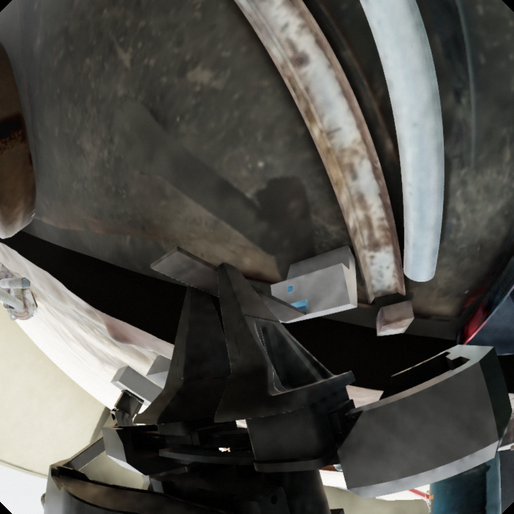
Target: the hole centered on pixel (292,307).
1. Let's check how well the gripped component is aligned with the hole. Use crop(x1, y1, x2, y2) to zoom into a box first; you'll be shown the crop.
crop(250, 260, 350, 360)
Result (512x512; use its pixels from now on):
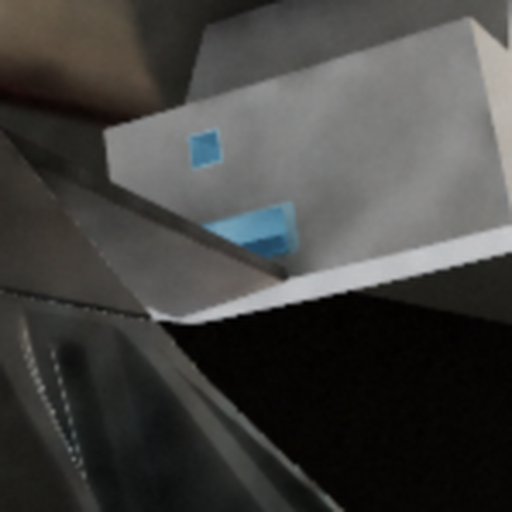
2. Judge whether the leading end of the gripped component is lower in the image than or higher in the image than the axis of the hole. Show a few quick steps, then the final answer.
Leading end at (233, 296), hole at (218, 245)
Gap along the axis ≈ 2.8 mm
Pushed straight in, it lands at (241, 297)
Its miss has a component of 46.9 px down in the image
Scale that way ≈ 6.41 px/mm
Offset = 46.9 / 6.41 = 7.3 mm
Answer: lower
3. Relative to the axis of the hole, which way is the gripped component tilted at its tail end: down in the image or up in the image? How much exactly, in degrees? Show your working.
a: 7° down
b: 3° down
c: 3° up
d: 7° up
Leading end at (233, 296)
30 mm back along its center line: (124, 248)
If it were straight, that would be at (128, 279)
The difference has a component of 28.8 px up in the image
At about 7.5 px/mm, that's 28.8 / 7.5 = 3.8 mm
Its tail end leans asin(3.8 / 30) = 7° that way, so its leading end points down in the image
Answer: d
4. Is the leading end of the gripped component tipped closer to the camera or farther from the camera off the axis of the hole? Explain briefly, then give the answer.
Leading end at (233, 296)
30 mm back along its center line: (124, 248)
If it were straight, that would be at (128, 279)
The difference has a component of 12.2 px farther from the camera
At about 6.39 px/mm, that's 12.2 / 6.39 = 1.9 mm
Its tail end leans asin(1.9 / 30) = 4° that way, so its leading end points closer to the camera
Answer: closer
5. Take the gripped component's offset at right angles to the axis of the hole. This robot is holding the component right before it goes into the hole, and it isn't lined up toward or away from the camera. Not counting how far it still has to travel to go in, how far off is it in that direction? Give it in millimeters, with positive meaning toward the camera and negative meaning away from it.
+5.9 mm
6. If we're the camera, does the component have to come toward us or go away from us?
away from us
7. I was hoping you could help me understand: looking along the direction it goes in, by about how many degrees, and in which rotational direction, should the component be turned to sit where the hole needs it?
8° clockwise
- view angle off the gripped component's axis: 32°
